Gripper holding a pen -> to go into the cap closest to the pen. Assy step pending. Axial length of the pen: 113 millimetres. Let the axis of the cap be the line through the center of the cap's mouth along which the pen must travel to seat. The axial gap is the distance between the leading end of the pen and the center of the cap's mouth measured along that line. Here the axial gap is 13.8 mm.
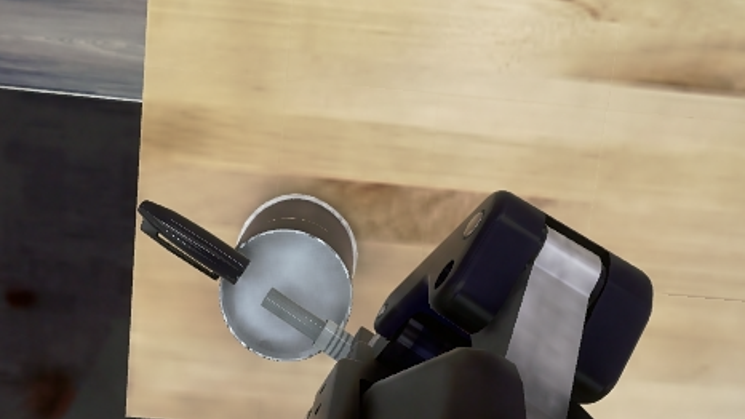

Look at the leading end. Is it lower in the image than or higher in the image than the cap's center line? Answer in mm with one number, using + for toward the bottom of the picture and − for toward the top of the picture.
3

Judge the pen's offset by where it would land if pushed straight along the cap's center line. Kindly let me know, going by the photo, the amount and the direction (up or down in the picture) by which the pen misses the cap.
Down, 3 mm

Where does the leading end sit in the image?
(266, 296)

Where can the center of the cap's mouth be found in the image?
(242, 272)

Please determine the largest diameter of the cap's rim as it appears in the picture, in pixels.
25 px

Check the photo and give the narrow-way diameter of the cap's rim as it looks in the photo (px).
1 px

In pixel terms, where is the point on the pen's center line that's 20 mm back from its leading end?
(307, 323)

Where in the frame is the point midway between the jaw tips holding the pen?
(366, 361)

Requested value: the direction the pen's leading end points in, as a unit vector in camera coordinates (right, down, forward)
[-0.84, -0.54, 0.09]

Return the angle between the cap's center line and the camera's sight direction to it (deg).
88.8°

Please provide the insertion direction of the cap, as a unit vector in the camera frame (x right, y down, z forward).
[-0.82, -0.57, -0.06]

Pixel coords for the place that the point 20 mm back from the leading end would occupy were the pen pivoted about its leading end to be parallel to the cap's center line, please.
(306, 322)

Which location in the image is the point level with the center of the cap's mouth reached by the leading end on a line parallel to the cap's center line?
(239, 277)

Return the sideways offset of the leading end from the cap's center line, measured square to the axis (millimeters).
6 mm
